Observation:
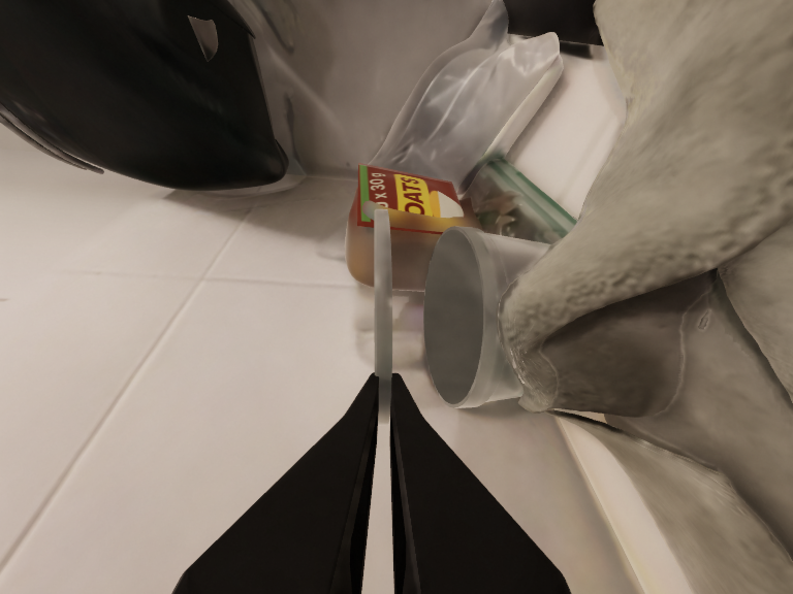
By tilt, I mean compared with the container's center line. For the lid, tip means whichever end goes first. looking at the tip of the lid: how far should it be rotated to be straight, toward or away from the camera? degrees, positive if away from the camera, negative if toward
+3°
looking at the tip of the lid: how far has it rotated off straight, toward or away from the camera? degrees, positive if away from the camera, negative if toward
-3°
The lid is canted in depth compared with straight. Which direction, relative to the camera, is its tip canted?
Toward the camera
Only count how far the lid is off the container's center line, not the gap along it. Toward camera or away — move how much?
10.6 mm away from the camera.
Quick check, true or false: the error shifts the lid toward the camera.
True
